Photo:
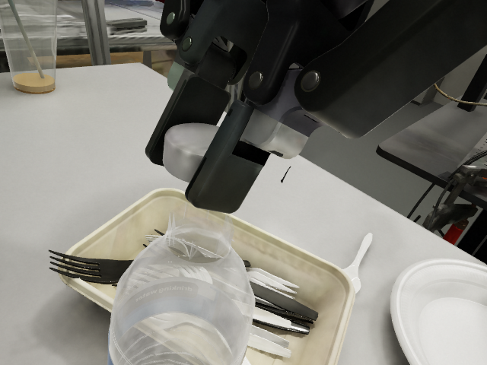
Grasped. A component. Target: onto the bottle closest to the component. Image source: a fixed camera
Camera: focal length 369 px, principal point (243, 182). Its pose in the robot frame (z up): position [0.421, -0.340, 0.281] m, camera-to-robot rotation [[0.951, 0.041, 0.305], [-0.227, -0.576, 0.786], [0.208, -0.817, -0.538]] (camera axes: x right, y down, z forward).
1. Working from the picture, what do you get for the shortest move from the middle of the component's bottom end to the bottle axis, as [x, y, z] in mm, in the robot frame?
[-0.4, -17.4, 0.0]
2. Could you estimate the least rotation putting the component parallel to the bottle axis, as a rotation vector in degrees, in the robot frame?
[3, 1, 0]
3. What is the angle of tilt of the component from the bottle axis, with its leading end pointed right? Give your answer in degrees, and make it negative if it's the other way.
1
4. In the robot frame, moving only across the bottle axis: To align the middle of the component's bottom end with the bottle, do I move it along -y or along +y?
-y
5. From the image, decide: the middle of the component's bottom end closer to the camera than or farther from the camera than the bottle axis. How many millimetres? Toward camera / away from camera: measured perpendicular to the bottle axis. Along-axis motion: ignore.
Farther, 17 mm
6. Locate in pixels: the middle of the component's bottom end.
(201, 166)
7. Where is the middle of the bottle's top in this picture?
(202, 220)
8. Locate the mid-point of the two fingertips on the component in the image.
(187, 183)
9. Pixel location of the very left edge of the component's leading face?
(163, 159)
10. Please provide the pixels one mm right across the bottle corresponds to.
2.8
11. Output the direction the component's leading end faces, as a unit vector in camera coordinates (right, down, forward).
[-0.19, 0.85, 0.49]
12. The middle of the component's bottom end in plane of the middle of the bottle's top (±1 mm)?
No
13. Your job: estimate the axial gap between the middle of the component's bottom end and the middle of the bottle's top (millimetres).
12 mm
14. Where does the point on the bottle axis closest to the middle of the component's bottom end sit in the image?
(207, 193)
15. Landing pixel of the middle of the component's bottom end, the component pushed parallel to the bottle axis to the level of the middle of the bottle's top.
(197, 192)
